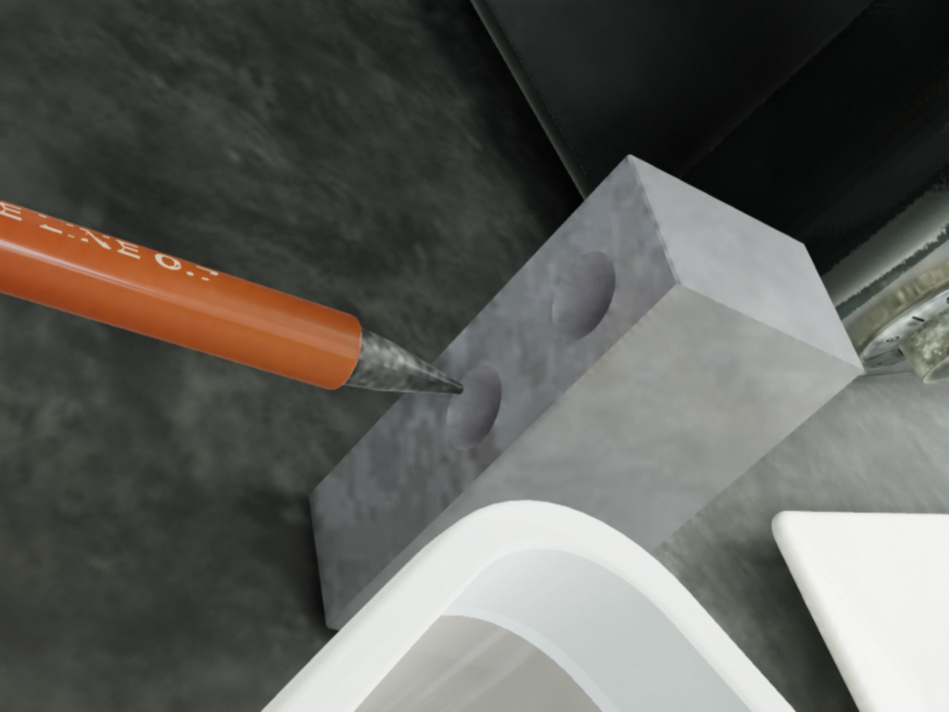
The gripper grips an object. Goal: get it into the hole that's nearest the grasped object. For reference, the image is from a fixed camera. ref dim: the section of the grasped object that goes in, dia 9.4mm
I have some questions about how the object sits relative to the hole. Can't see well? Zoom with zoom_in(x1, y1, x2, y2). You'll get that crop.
zoom_in(310, 270, 610, 570)
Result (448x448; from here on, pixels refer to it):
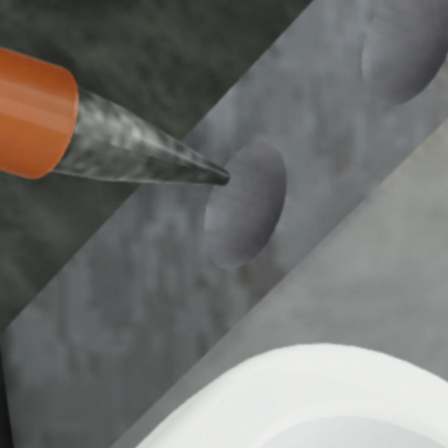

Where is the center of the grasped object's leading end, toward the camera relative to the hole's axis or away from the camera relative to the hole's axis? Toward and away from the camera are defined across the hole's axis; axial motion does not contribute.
Away

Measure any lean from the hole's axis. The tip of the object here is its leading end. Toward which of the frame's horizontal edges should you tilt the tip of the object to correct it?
Toward the bottom edge

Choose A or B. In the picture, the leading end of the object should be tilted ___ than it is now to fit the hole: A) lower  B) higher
A

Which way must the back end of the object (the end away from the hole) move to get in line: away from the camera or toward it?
Toward it

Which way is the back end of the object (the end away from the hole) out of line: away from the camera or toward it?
Away from the camera

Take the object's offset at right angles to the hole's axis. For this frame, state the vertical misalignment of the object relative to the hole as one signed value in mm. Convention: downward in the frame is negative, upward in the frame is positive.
+2 mm

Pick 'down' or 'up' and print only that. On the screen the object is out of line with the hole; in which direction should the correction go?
down
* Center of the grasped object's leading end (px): [228, 179]
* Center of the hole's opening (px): [244, 204]
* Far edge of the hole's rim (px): [211, 192]
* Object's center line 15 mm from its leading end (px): [110, 143]
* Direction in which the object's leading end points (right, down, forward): [0.82, 0.27, 0.51]
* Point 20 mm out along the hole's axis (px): [91, 148]
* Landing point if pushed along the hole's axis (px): [236, 182]
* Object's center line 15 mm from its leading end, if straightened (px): [115, 137]
